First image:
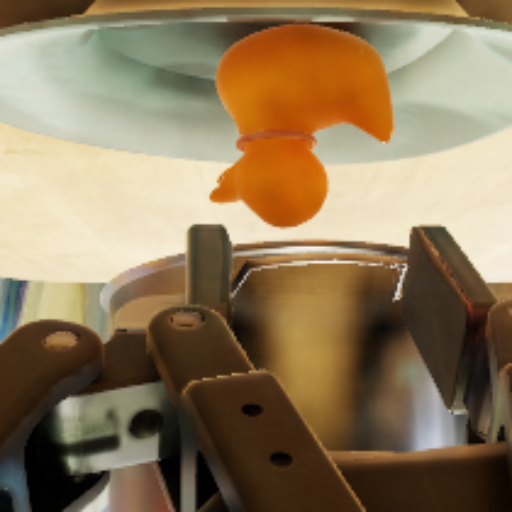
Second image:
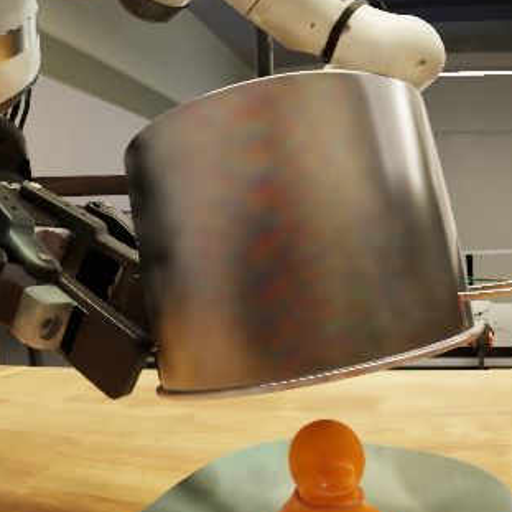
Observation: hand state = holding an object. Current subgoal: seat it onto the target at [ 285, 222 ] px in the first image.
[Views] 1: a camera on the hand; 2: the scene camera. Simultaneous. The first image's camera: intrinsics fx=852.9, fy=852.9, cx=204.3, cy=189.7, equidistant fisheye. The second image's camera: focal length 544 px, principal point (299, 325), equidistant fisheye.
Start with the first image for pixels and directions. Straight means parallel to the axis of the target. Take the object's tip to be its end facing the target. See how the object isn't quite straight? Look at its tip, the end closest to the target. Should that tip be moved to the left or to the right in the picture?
Right

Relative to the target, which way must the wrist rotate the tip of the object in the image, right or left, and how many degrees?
Right, 2 degrees

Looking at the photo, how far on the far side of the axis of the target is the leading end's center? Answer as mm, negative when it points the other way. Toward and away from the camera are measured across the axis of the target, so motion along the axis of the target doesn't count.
-0.5

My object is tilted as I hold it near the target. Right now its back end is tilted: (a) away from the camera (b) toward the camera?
b

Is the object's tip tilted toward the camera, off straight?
No.
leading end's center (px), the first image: (284, 297)
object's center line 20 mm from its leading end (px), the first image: (287, 372)
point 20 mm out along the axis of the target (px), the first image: (285, 298)
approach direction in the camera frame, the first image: [0.01, -0.98, 0.22]
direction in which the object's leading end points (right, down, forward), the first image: [-0.01, -0.92, 0.38]
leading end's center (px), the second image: (319, 359)
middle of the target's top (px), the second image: (324, 424)
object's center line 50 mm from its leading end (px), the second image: (285, 192)
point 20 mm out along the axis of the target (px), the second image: (321, 358)
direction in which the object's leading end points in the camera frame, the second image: [0.20, 0.98, 0.04]
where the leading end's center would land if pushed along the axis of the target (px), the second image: (322, 424)
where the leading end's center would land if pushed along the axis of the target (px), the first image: (284, 222)

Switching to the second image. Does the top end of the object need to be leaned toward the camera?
Yes

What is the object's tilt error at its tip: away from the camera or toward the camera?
The tip is off by 4° toward the camera.

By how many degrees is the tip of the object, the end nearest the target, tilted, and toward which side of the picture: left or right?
9° to the right

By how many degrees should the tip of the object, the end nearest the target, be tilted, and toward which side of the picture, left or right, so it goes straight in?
9° to the left
